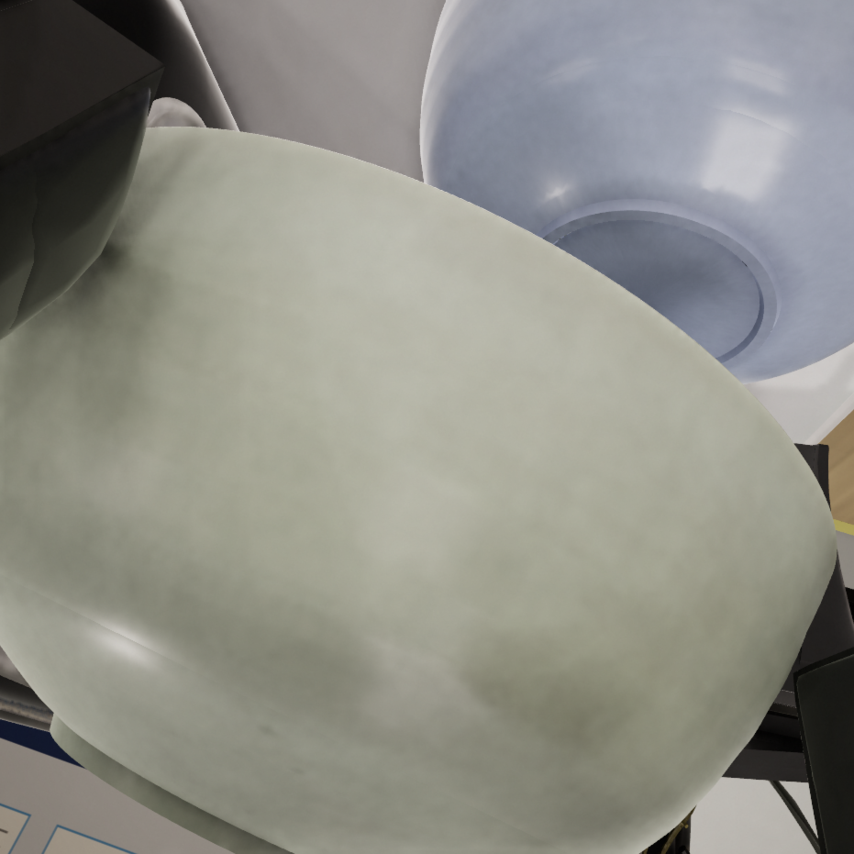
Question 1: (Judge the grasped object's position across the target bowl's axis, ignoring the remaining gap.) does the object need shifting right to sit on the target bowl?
yes
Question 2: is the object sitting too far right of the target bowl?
no
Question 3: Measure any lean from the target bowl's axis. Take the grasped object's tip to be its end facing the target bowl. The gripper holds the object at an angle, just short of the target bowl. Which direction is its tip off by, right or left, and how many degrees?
Right, 7 degrees
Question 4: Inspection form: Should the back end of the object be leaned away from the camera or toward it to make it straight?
The back end should be leaned 3° toward the camera.
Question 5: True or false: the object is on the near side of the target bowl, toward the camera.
True
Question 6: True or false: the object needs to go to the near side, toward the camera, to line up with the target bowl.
False
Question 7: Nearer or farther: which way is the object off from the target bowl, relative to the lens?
Nearer
